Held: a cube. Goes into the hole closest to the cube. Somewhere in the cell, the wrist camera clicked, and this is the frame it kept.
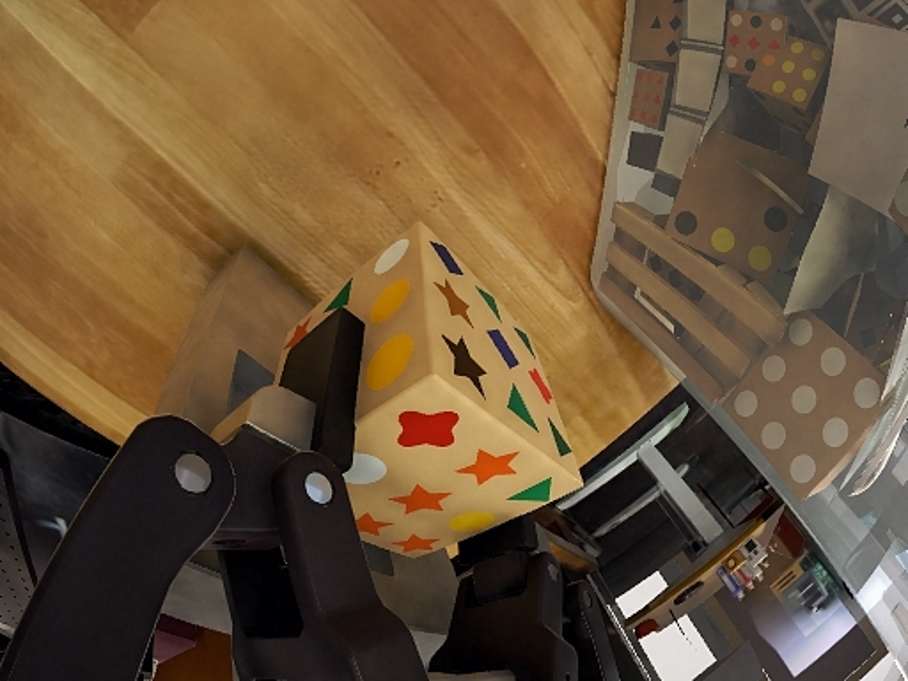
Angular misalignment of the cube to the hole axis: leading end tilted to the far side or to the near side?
far side

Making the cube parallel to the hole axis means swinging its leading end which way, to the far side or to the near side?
near side
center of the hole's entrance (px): [309, 462]
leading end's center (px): [344, 448]
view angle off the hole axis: 58 deg
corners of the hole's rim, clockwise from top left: [238, 347], [363, 438], [396, 578], [213, 503]

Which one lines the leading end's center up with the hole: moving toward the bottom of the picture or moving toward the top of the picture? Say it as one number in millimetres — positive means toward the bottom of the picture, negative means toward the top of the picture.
-2.9
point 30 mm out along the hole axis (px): [382, 406]

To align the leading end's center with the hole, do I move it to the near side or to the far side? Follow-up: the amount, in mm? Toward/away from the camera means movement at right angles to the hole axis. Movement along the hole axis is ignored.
near side, 4.1 mm

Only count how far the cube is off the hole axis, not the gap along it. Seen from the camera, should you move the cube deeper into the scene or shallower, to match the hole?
Shallower

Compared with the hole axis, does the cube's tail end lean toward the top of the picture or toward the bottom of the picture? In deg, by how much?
down, 4 deg

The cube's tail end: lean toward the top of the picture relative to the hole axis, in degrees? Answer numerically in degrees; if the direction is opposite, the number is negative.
-4
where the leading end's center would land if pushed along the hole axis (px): [320, 466]
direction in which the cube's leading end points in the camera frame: [-0.78, 0.53, 0.34]
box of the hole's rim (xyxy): [213, 347, 396, 578]
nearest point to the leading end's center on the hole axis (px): [332, 444]
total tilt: 14 deg
